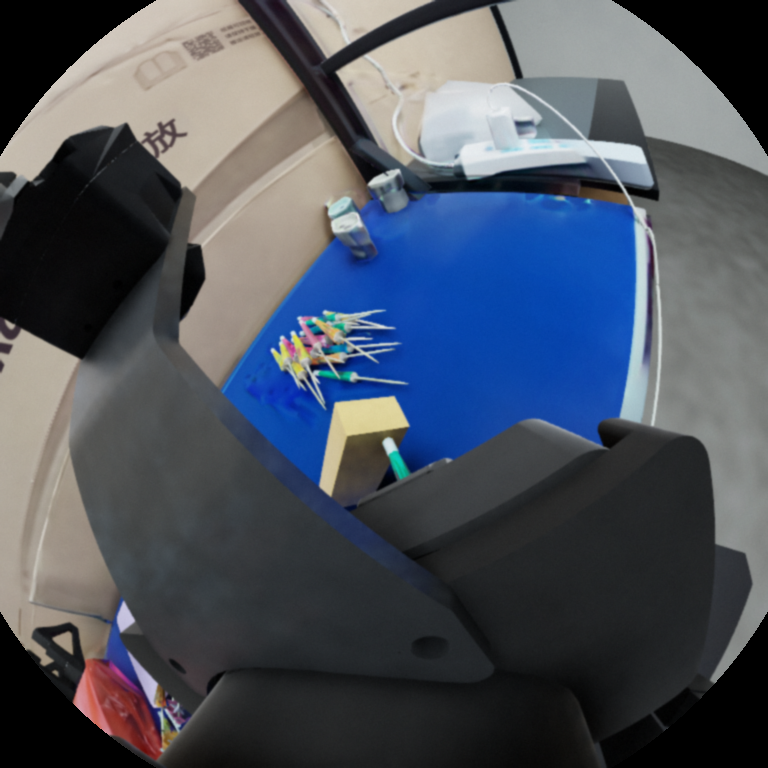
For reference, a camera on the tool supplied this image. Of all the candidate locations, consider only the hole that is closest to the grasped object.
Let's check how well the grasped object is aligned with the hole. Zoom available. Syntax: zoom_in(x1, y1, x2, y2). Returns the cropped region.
zoom_in(330, 370, 430, 470)
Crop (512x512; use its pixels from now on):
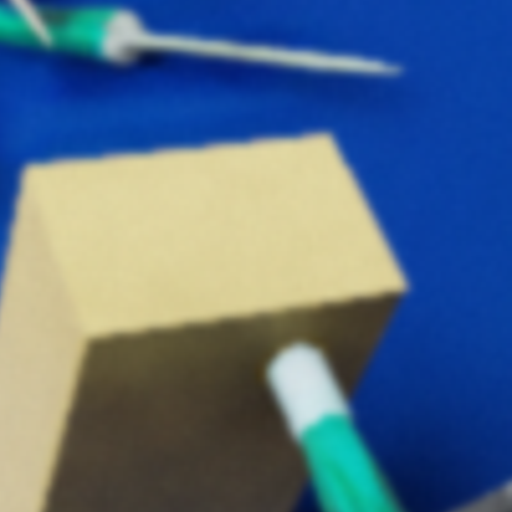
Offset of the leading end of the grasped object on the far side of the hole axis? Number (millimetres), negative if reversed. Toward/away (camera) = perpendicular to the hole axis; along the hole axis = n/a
-5
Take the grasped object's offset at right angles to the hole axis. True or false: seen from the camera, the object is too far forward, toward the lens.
True
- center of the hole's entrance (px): [291, 363]
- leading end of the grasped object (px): [289, 355]
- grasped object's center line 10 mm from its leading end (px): [332, 446]
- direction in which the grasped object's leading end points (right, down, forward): [-0.37, -0.73, 0.58]
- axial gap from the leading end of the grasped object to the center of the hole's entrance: 2 mm
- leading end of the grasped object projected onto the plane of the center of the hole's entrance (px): [283, 339]
